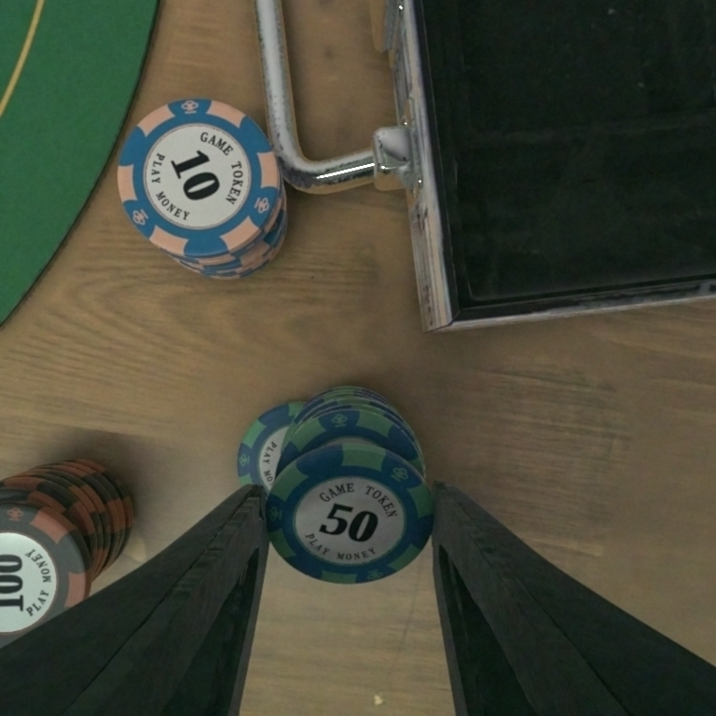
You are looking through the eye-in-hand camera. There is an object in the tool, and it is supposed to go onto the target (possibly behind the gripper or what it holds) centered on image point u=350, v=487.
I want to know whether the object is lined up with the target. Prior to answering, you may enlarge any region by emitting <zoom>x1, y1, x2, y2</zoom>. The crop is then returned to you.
<zoom>140, 370, 460, 690</zoom>
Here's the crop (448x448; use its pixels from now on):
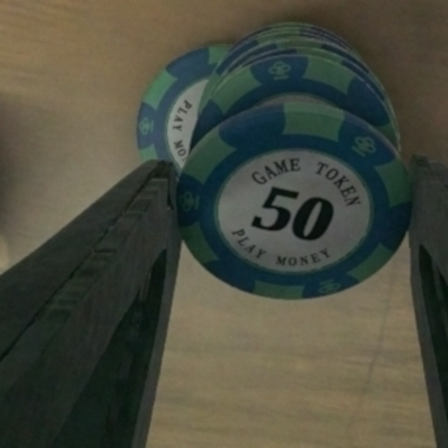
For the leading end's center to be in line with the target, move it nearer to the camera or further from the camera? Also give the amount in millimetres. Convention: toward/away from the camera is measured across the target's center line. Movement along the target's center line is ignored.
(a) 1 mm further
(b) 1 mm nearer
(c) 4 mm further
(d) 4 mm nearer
d
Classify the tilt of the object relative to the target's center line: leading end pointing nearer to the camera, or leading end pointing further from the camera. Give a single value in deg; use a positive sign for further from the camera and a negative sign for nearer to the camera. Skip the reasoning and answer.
-20
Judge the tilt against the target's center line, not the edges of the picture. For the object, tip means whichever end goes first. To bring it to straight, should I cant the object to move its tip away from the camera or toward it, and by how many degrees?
Tip away from the camera, 20°
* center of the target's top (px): (294, 163)
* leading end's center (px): (294, 200)
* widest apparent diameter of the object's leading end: 232 px
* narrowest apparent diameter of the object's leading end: 186 px
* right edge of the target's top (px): (402, 161)
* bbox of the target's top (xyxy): [186, 56, 401, 271]
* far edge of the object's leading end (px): (295, 286)
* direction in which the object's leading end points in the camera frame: [-0.02, -0.34, 0.94]
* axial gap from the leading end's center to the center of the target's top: 7 mm
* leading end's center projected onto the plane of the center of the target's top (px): (294, 184)
